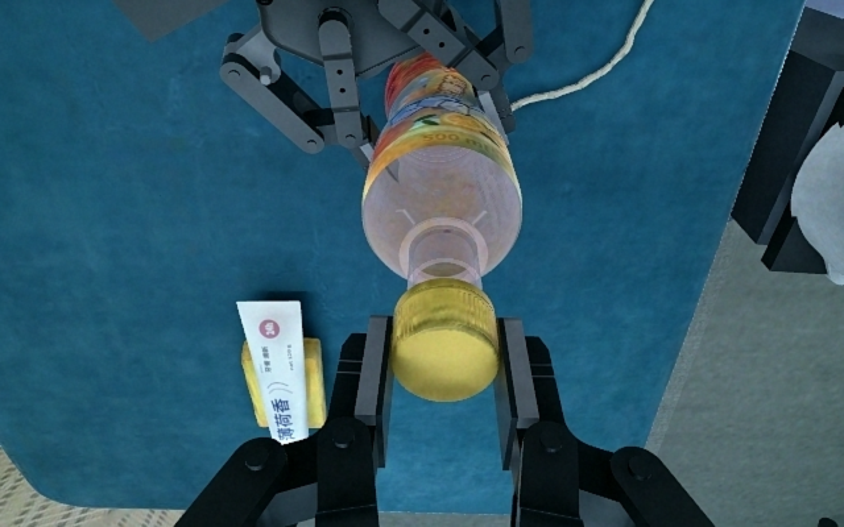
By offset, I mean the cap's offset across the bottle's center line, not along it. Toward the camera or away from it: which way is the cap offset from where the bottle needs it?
Toward

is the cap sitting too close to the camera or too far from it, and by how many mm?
too close to the camera, 4 mm

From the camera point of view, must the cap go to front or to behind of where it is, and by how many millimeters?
To behind, 4 mm
